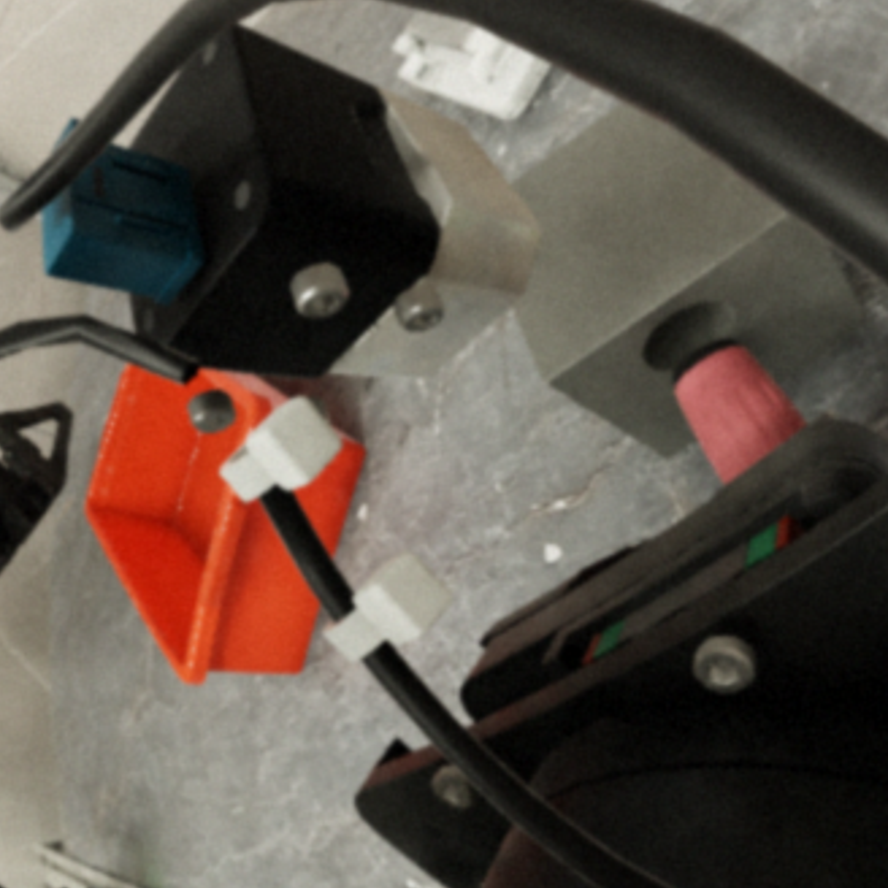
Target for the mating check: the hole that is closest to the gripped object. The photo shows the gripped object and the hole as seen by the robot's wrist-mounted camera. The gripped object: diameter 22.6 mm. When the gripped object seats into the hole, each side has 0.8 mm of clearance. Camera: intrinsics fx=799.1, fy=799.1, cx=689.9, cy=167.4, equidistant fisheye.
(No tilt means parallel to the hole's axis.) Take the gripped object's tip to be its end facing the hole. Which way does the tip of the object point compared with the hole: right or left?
Left
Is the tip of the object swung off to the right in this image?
No.
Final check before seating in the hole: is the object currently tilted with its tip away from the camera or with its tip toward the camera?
It is tilted with its tip 11° toward the camera.
